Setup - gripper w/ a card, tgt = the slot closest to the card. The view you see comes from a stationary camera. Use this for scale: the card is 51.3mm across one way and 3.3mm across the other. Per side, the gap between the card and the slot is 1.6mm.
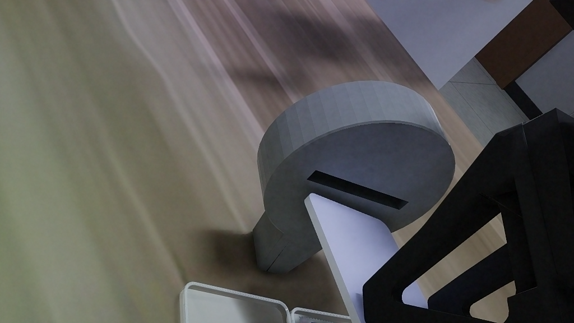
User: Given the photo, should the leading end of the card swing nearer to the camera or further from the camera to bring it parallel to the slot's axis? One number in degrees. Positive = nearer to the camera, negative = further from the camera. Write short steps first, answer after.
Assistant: Leading end at (345, 209)
30 mm back along its center line: (370, 263)
If it were straight, that would be at (362, 268)
The difference has a component of 1.9 px nearer to the camera
At about 1.2 px/mm, that's 1.9 / 1.2 = 1.6 mm
Its back end leans asin(1.6 / 30) = 3° that way, so its leading end points further from the camera
Final answer: 3
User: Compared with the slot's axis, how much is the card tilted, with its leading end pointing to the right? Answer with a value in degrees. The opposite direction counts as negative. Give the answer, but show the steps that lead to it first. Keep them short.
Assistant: Leading end at (345, 209)
30 mm back along its center line: (370, 263)
If it were straight, that would be at (362, 268)
The difference has a component of 9.5 px to the right
At about 2.46 px/mm, that's 9.5 / 2.46 = 3.9 mm
Its back end leans asin(3.9 / 30) = 7° that way, so its leading end points to the left
Final answer: -7
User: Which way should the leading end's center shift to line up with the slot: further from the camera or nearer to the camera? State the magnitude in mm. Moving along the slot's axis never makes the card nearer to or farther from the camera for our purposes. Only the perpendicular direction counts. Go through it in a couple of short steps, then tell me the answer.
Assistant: Leading end at (345, 209), slot at (360, 191)
Gap along the axis ≈ 3.6 mm
Pushed straight in, it lands at (344, 203)
Its miss has a component of 6.9 px further from the camera
Scale that way ≈ 1.32 px/mm
Offset = 6.9 / 1.32 = 5.2 mm
Final answer: 5.2 mm nearer
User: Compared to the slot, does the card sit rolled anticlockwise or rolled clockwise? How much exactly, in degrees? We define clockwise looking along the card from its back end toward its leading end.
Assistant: 6° clockwise
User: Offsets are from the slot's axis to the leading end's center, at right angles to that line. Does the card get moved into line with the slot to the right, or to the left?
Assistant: right
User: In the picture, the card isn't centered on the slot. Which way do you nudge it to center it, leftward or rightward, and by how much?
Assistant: Rightward, 8.4 mm
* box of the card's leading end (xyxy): [304, 191, 383, 225]
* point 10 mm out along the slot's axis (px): (365, 209)
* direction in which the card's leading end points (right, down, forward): [-0.26, -0.67, 0.69]
